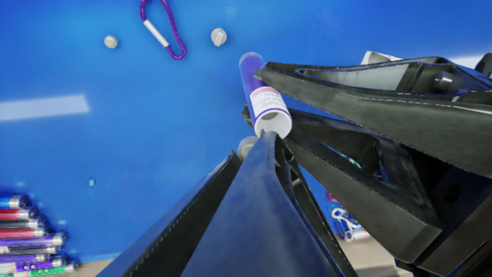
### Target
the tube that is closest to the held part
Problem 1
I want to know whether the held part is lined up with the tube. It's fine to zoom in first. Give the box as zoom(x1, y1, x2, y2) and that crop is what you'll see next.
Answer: zoom(190, 80, 320, 210)
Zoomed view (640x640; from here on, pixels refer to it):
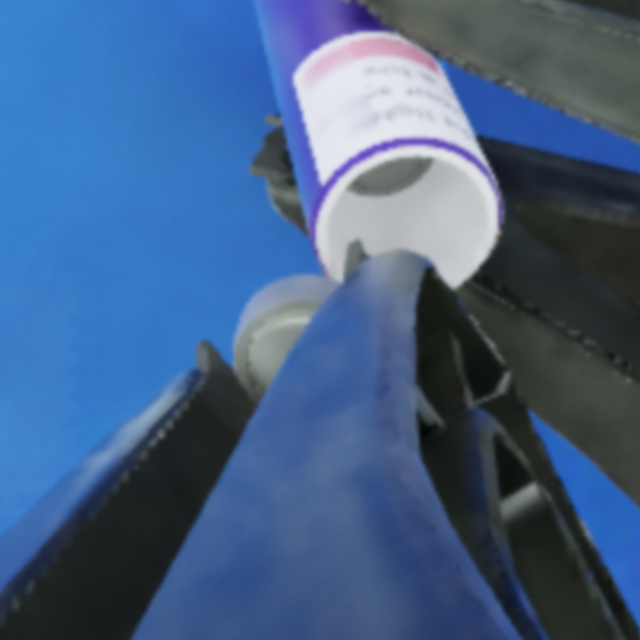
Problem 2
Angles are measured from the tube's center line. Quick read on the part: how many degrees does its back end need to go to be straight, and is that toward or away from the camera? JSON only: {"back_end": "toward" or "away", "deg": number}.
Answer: {"back_end": "away", "deg": 9}
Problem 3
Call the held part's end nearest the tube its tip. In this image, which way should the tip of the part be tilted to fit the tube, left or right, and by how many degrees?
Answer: Left, 11 degrees
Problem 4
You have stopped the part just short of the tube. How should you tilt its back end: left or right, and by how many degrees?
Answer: Right, 11°
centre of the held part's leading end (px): (311, 338)
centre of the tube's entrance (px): (407, 227)
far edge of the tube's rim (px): (424, 292)
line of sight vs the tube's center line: 32°
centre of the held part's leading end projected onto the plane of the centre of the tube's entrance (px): (289, 244)
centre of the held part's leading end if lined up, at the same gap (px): (441, 318)
